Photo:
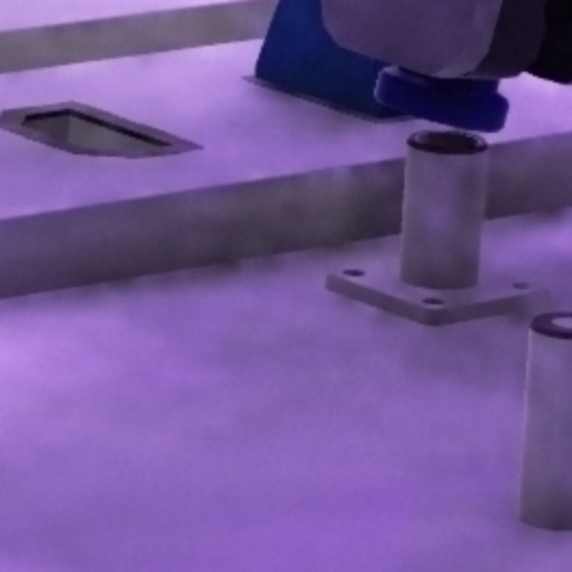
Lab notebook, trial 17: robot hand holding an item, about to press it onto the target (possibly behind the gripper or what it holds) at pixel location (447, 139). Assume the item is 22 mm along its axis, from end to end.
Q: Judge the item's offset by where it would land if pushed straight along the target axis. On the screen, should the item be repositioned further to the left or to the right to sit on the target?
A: It should be repositioned further to the right.

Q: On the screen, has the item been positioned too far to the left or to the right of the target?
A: It has been positioned too far to the left.

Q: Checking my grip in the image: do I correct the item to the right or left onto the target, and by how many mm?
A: Right, 1.2 mm

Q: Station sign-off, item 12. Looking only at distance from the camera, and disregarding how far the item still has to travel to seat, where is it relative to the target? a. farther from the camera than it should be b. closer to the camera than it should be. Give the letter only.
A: b

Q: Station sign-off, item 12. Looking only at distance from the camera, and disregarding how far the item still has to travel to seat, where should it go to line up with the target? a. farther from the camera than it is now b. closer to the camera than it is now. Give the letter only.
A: a

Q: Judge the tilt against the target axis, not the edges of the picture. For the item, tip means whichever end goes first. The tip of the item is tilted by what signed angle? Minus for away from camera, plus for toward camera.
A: +6.7°

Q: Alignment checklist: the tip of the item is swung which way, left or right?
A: left

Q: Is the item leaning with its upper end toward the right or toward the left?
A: Its upper end is leaning toward the right.

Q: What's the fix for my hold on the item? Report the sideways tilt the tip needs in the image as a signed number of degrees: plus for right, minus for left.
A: 10.5°
